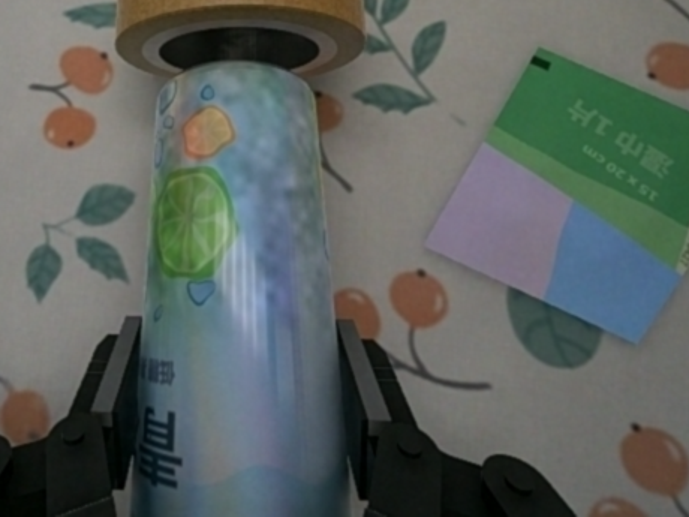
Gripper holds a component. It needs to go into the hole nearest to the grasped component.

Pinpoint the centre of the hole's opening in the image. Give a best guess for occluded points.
[238, 55]
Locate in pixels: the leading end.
[235, 91]
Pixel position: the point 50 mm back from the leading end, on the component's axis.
[236, 234]
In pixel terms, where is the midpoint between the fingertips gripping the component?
[238, 350]
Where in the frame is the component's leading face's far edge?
[235, 117]
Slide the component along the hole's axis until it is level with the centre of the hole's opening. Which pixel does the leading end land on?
[234, 59]
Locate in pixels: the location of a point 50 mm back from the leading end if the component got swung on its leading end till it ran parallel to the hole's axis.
[235, 235]
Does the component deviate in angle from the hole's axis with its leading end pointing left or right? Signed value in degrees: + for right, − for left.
0
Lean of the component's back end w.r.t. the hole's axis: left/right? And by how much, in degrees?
0°
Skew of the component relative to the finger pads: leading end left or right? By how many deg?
0°
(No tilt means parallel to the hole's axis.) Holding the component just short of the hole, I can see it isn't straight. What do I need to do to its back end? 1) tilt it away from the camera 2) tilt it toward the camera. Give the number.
1
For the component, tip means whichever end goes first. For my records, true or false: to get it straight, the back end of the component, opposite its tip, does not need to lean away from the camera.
False
